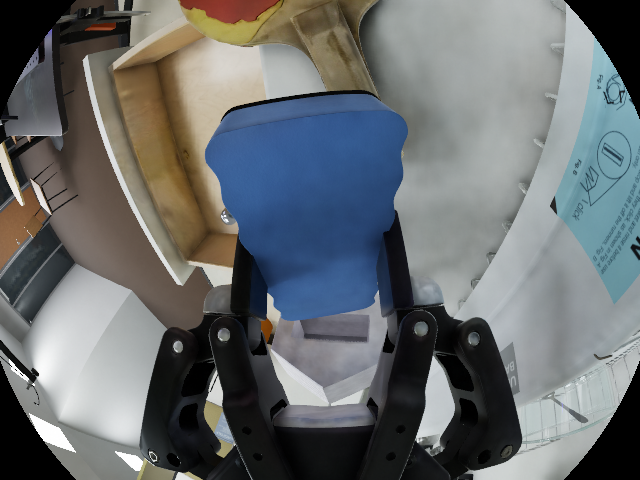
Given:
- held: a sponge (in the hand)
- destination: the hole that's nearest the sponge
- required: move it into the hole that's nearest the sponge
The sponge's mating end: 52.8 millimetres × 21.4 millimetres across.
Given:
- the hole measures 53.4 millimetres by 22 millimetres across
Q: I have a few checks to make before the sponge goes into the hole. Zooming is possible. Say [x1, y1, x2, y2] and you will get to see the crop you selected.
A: [180, 70, 560, 450]
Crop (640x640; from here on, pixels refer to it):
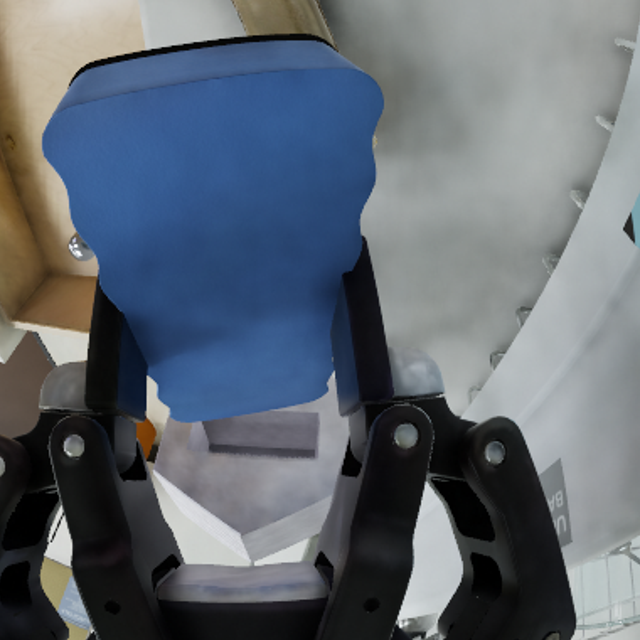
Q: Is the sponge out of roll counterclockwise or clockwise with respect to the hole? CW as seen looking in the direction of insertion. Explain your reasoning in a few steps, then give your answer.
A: Across its leading end, its midline runs from (181, 396) to (311, 374)
Matched to the hole, that would run from (182, 381) to (313, 390)
So it's rolled about 16° counterclockwise
Final answer: counterclockwise
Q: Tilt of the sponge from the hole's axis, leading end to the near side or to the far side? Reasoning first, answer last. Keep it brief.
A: If it were straight, the sponge would be seen about 36° from end-on
It's seen about 27° from end-on
Its rear end leans 36 - 27 = 9° to the near side, so its leading end points to the far side
Final answer: far side
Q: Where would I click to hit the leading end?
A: (247, 386)
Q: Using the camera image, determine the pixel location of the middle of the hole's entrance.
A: (254, 432)
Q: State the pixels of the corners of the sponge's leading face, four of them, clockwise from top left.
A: (179, 370), (304, 349), (319, 401), (184, 424)
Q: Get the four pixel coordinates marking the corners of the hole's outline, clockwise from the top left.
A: (196, 406), (320, 412), (319, 458), (186, 450)
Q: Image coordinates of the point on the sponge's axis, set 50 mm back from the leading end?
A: (235, 292)
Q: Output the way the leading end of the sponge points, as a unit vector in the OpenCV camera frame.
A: [0.08, 0.66, 0.75]
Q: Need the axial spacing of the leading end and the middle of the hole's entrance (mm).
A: 33.0 mm
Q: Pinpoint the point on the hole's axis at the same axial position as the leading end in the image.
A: (247, 386)
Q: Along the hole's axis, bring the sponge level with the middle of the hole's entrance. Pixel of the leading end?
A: (253, 432)
